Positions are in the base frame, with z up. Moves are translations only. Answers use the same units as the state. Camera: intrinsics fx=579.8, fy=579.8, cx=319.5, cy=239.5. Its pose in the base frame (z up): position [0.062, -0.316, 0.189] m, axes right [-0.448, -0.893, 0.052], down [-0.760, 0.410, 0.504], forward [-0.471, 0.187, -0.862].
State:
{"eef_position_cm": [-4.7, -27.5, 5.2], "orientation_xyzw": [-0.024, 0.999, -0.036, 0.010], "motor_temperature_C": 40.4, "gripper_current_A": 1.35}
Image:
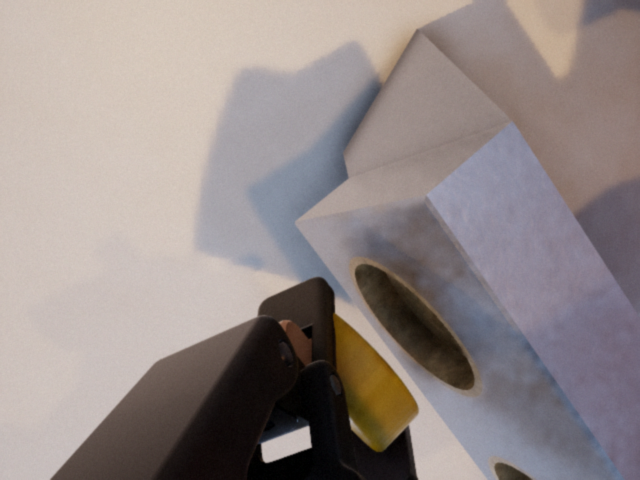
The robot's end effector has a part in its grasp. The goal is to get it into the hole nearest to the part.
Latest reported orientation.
[-0.024, 0.999, -0.036, 0.010]

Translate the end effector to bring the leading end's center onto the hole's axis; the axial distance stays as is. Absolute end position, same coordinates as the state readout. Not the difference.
[-3.9, -28.1, 6.3]

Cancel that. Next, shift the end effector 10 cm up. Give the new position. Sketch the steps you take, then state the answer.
Now at [-4.7, -27.5, 5.2]
Move by [0.0, 0.0, 10.0]
x: -4.7 + 0.0 = -4.7
y: -27.5 + 0.0 = -27.5
z: 5.2 + 10.0 = 15.2
So: [-4.7, -27.5, 15.2]
